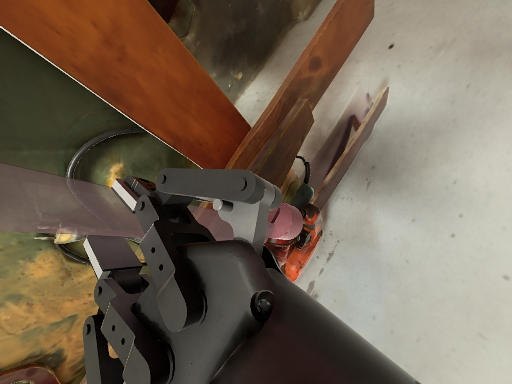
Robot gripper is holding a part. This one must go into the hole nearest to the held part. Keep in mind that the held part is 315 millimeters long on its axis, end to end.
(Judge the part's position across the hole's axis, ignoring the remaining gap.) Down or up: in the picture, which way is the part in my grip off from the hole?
down
